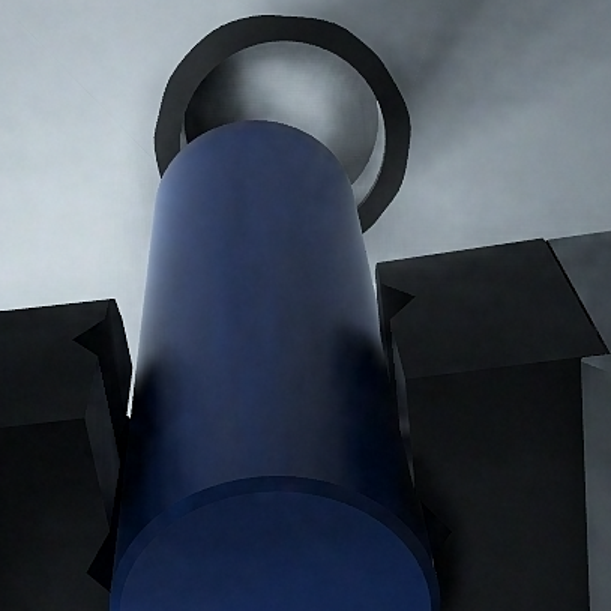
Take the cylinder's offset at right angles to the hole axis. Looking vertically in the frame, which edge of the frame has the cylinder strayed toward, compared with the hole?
The bottom edge
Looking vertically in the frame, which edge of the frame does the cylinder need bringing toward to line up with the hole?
The top edge
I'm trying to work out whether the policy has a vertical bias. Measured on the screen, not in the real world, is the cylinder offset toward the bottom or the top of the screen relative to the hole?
Bottom
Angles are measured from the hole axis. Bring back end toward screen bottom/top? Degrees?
Toward screen top, 7°
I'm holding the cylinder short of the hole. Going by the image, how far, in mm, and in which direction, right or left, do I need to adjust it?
2 mm, right
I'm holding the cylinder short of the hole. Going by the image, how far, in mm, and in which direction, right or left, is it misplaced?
2 mm, left
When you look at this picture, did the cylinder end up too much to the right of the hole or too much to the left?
left
